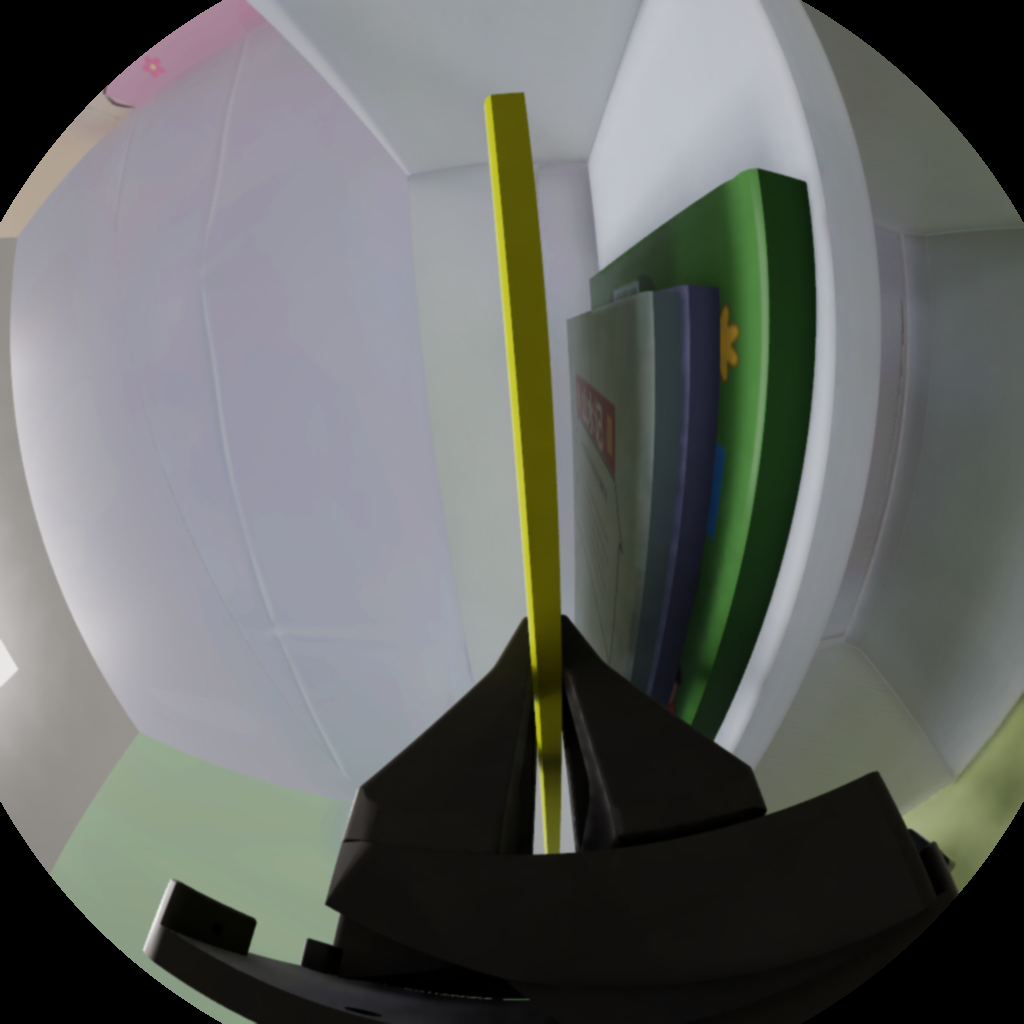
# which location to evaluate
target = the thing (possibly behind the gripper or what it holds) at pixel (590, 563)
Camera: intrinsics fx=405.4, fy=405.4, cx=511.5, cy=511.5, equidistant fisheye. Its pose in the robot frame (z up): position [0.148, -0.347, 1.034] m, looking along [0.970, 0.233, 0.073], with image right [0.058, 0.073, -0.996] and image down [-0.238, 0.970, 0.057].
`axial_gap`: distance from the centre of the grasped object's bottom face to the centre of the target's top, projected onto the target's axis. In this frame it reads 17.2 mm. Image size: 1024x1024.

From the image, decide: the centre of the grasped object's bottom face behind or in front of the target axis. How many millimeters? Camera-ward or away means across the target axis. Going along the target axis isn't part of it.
Unclear from this view: probably between 16 mm in front and 1 mm in front. I'd look again from closer, or from another side.
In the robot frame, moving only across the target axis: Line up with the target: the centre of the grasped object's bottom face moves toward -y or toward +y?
+y
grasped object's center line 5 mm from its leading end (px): (533, 540)
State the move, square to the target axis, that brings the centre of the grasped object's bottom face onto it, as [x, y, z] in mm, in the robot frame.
[4.8, 12.7, 0.0]
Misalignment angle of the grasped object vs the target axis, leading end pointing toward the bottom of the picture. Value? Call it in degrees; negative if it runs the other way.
0
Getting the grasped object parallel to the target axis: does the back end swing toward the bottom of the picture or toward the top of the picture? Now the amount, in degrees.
0 degrees
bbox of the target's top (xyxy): [565, 288, 639, 827]
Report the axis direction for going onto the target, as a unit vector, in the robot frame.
[0.00, 0.00, -1.00]
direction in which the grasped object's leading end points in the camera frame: [1.00, -0.06, -0.06]
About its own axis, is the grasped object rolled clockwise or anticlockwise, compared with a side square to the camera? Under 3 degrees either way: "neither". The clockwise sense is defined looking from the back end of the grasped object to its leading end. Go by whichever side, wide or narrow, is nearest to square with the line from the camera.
clockwise
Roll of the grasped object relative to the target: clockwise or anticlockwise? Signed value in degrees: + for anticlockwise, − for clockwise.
1
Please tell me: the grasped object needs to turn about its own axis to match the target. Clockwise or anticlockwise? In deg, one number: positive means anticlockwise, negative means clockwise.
-1
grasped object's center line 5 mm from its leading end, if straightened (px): (533, 540)
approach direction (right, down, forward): [1.00, -0.06, -0.07]
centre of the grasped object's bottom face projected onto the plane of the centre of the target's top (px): (591, 536)
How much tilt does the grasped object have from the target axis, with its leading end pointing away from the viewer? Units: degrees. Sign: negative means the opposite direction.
1
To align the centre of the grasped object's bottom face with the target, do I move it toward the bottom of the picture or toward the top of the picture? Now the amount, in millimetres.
10 mm down
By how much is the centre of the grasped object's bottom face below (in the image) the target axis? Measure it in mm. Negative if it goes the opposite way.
-10
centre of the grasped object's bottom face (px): (546, 539)
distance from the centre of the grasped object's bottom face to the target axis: 14 mm
